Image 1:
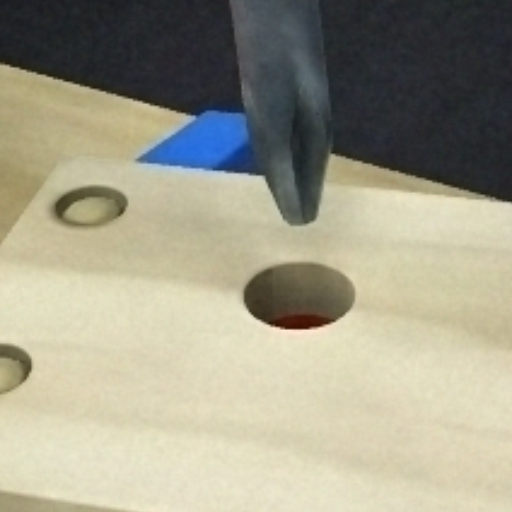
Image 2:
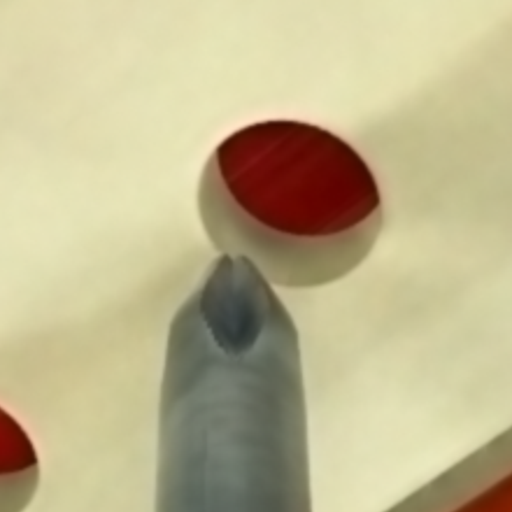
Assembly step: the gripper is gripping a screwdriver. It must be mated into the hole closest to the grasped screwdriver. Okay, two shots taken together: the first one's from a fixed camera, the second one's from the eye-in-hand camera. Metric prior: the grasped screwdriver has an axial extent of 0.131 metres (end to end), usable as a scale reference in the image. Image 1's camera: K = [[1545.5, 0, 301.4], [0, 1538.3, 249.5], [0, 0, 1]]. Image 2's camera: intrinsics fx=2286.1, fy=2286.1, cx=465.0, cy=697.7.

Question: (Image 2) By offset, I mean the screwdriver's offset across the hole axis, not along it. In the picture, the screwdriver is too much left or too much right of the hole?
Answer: Too much left
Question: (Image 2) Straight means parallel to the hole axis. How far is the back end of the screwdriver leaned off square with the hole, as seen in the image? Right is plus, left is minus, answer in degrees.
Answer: 9°
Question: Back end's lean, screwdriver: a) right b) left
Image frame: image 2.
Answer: a
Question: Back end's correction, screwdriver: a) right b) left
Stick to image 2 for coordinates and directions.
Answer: b
